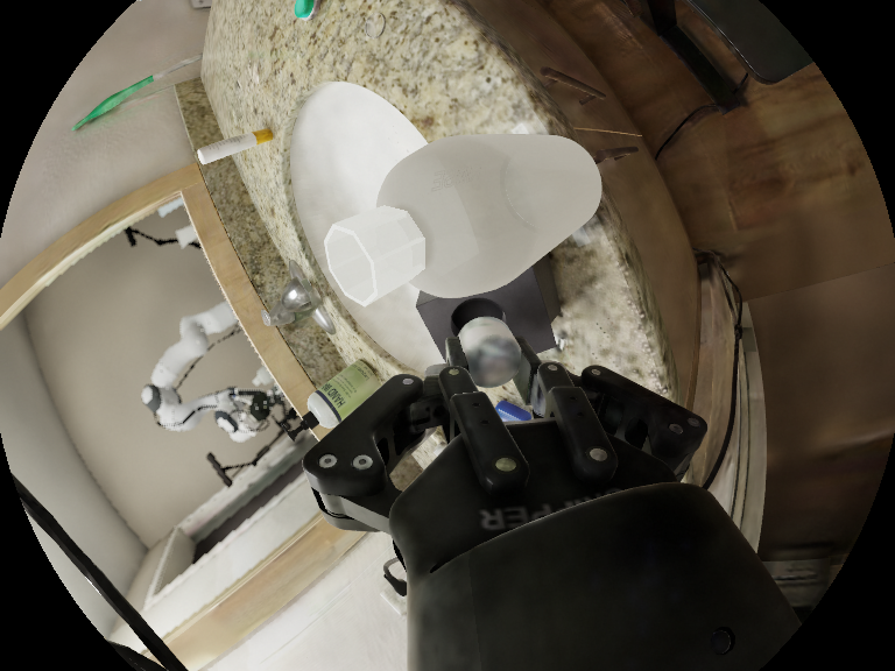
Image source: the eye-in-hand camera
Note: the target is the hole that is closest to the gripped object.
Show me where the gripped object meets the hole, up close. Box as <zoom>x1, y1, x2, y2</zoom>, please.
<zoom>410, 250, 530, 370</zoom>
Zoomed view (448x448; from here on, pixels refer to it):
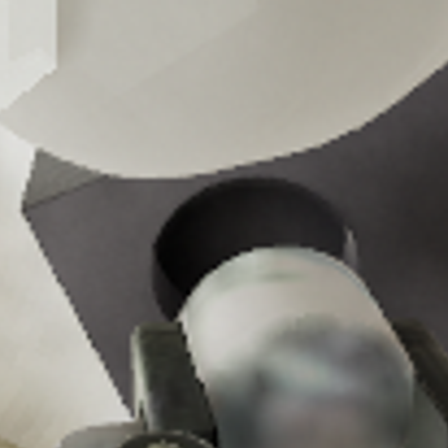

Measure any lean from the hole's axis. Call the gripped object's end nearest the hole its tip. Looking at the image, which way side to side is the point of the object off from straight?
Left

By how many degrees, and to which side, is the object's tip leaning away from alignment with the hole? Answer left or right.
7 degrees, left

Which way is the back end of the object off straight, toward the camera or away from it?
Toward the camera, by 4°.

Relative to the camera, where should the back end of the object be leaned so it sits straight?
Away from the camera

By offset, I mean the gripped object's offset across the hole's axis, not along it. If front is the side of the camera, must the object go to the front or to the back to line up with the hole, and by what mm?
To the front, 1.2 mm.
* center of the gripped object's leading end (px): [277, 344]
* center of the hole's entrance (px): [254, 271]
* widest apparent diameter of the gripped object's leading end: 211 px
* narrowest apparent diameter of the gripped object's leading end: 184 px
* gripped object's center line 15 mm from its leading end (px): [297, 395]
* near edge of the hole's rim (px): [242, 177]
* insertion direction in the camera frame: [0.03, -0.51, 0.86]
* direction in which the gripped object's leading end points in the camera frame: [-0.08, -0.43, 0.90]
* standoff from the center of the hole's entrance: 20.4 mm
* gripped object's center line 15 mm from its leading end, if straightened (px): [284, 404]
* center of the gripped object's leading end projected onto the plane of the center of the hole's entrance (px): [268, 276]
